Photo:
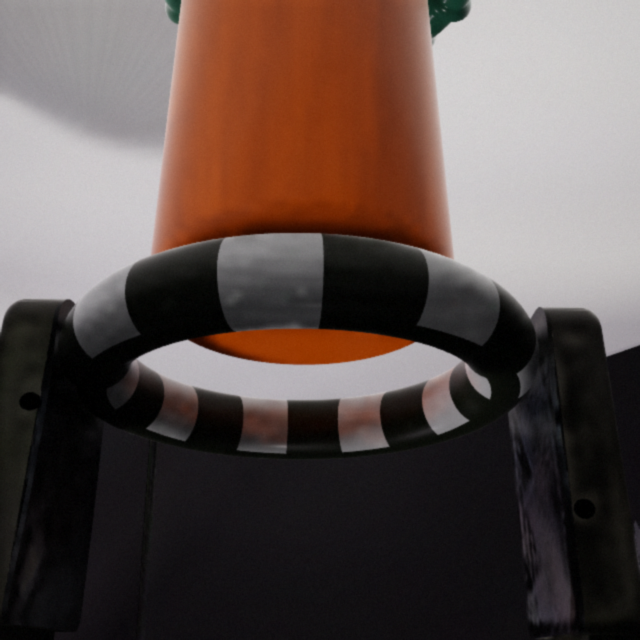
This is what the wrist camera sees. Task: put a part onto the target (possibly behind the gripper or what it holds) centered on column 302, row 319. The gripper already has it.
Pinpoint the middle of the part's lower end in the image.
x=300, y=338

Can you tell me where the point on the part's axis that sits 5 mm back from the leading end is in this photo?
x=300, y=374

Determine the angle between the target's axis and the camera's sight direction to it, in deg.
65.4

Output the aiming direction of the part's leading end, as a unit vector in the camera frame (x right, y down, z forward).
[-0.01, -0.91, 0.42]

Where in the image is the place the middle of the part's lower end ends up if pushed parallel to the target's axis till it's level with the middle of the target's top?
x=300, y=325

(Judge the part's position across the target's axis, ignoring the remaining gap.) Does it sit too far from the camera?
Yes.

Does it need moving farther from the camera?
No.

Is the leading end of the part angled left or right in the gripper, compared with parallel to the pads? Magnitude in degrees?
0.8° left
